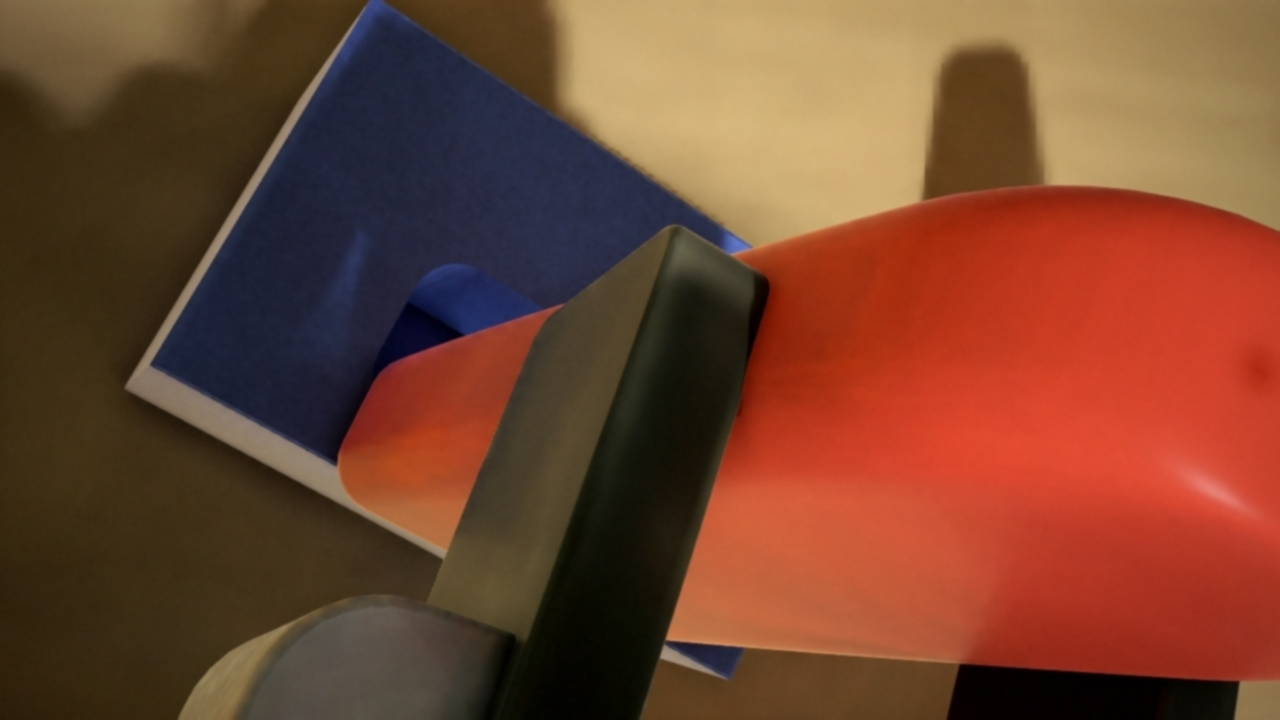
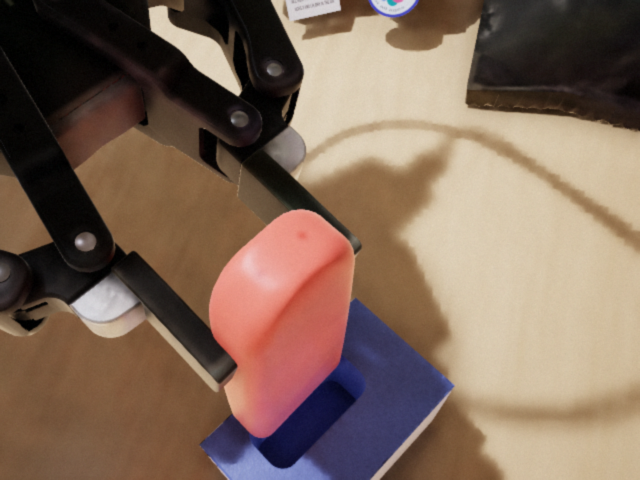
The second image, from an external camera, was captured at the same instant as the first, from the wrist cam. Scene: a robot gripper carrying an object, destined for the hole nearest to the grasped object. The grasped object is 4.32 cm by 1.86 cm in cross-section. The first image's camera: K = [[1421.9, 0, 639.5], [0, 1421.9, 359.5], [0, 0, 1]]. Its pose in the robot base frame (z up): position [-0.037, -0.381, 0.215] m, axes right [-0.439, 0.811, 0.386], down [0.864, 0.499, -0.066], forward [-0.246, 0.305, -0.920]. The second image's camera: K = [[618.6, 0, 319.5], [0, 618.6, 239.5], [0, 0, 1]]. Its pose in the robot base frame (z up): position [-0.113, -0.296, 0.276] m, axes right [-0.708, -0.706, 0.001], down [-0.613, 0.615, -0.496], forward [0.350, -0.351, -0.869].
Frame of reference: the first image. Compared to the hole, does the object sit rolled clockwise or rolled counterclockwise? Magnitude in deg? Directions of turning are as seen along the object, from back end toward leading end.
counterclockwise, 1°
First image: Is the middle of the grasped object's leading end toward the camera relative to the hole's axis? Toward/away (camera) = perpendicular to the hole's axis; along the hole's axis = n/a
yes
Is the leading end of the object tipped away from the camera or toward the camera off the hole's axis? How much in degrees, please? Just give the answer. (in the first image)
toward, 3°
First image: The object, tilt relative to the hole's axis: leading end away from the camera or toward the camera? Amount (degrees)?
toward, 3°
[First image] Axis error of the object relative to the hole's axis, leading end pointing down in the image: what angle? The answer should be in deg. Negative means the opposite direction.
3
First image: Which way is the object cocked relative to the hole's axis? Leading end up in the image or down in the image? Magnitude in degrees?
down, 3°
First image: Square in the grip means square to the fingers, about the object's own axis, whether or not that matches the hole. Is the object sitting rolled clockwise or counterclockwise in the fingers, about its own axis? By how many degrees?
0°
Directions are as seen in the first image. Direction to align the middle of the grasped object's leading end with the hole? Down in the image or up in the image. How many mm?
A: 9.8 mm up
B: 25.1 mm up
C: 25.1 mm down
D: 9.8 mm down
A
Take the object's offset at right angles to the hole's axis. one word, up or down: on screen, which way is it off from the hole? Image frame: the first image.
down
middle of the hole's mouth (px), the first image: (559, 415)
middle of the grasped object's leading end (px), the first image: (520, 499)
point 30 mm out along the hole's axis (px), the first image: (658, 407)
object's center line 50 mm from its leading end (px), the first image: (730, 478)
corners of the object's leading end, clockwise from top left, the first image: (393, 340), (699, 510), (640, 650), (318, 487)
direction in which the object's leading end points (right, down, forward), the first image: [-0.43, 0.12, 0.89]
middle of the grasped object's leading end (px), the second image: (287, 381)
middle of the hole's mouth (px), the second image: (308, 407)
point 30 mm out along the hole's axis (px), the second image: (307, 382)
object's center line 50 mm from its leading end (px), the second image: (286, 340)
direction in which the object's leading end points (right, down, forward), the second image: [-0.04, 0.44, 0.90]
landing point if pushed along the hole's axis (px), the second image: (287, 384)
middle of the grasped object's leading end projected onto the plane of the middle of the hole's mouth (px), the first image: (511, 498)
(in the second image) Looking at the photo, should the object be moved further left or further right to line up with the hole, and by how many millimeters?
Further right, 6.6 mm
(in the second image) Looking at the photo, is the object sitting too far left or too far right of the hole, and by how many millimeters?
Too far left, 6.6 mm
